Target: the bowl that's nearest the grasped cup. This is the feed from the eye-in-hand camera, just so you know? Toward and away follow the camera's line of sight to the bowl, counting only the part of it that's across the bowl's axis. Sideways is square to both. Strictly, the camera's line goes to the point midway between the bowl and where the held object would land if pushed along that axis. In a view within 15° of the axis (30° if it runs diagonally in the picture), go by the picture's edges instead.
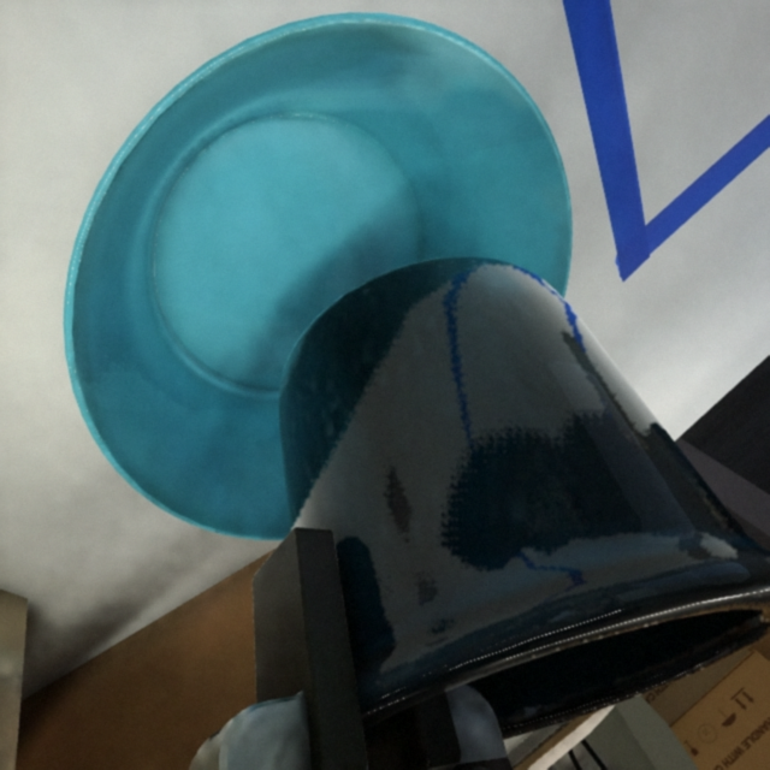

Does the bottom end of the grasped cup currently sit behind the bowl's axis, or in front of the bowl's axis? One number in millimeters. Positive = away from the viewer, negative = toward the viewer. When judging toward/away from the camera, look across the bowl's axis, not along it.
13.8
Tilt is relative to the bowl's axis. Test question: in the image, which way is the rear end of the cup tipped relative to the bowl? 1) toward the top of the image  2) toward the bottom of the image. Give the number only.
2
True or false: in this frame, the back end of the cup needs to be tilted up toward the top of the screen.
True
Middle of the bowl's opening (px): (372, 340)
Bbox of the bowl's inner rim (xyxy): [76, 26, 568, 535]
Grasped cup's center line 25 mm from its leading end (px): (450, 441)
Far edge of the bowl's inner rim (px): (483, 443)
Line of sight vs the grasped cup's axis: 49.9 degrees
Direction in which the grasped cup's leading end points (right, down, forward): [-0.22, -0.72, 0.66]
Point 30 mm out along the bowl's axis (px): (418, 384)
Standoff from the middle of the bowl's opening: 18.0 mm
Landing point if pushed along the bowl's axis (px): (400, 355)
